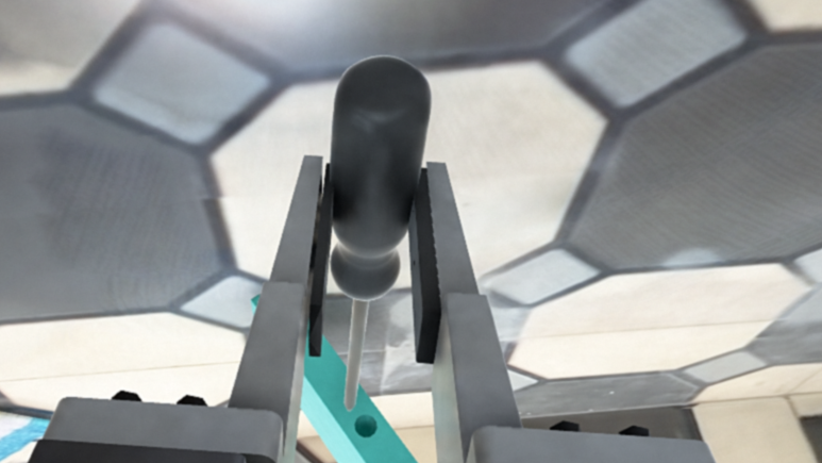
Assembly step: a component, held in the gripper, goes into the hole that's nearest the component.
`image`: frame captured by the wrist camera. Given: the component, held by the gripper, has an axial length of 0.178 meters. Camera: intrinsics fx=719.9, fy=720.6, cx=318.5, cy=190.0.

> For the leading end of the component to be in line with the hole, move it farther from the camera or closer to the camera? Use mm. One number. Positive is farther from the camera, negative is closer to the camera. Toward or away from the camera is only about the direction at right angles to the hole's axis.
2.0
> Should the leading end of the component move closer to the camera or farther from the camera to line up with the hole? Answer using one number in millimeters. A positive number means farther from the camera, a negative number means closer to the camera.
2.0
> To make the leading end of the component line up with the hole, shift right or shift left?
right
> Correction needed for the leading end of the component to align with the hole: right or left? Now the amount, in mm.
7.1 mm right
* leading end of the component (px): (349, 409)
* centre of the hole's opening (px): (365, 425)
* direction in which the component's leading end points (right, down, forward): [0.00, 0.57, 0.82]
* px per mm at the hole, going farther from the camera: 2.5
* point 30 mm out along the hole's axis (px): (369, 401)
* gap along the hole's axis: 23.1 mm
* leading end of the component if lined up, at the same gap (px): (368, 407)
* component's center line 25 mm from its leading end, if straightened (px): (350, 386)
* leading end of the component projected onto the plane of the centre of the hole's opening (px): (347, 428)
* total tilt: 1°
